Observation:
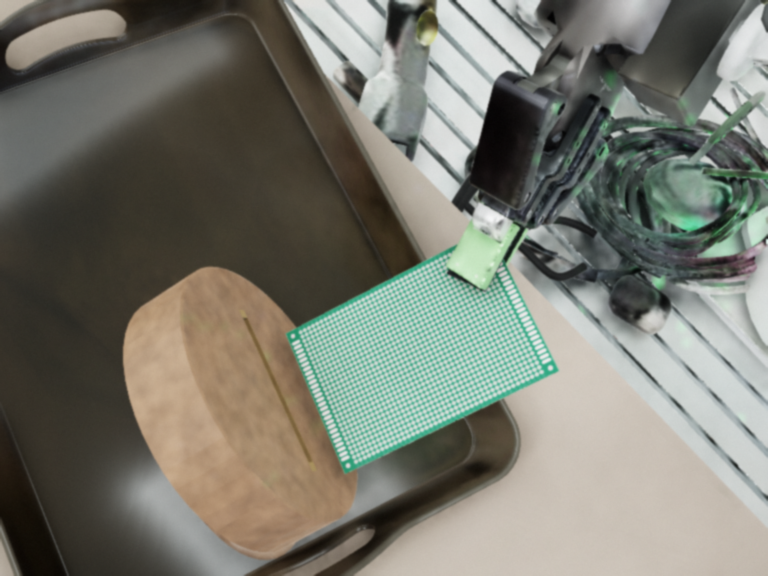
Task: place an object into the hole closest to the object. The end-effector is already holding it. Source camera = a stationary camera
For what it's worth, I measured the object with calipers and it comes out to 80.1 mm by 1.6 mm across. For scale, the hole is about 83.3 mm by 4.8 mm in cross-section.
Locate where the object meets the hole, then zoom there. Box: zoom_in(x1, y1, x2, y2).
zoom_in(100, 106, 570, 576)
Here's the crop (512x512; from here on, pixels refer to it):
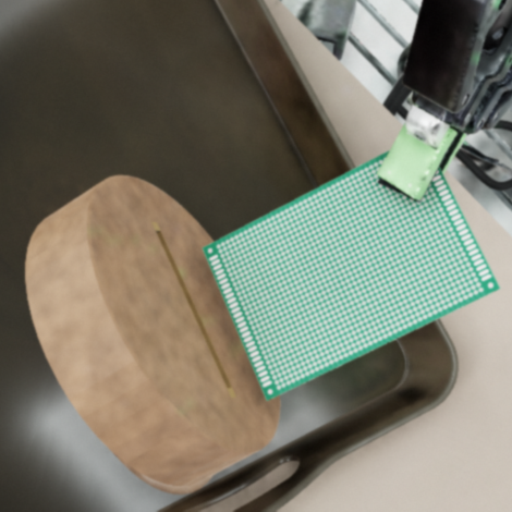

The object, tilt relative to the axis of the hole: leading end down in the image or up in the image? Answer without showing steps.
Up

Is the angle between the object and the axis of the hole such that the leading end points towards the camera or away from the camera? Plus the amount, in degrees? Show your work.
If it were straight, the object would be seen about 67° from end-on
It's seen about 72° from end-on
Its rear end leans 72 - 67 = 5° away from the camera, so its leading end points towards the camera
Final answer: Towards, 5°

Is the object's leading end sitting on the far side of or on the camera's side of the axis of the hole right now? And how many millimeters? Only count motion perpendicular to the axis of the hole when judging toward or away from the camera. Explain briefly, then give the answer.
Leading end at (234, 322), hole at (192, 307)
Gap along the axis ≈ 9.9 mm
Pushed straight in, it lands at (217, 332)
Its miss has a component of 8.9 px away from the camera
Scale that way ≈ 0.86 px/mm
Offset = 8.9 / 0.86 = 10.3 mm
Final answer: Far side, 10.3 mm

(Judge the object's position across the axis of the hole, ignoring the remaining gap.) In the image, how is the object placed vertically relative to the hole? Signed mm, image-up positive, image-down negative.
-16.1 mm

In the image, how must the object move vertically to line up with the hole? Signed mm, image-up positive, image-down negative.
+16.1 mm
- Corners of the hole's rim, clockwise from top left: (155, 230), (160, 231), (231, 387), (227, 388)
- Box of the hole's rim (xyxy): [155, 230, 231, 388]
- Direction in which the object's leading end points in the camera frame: [-0.87, 0.45, 0.18]
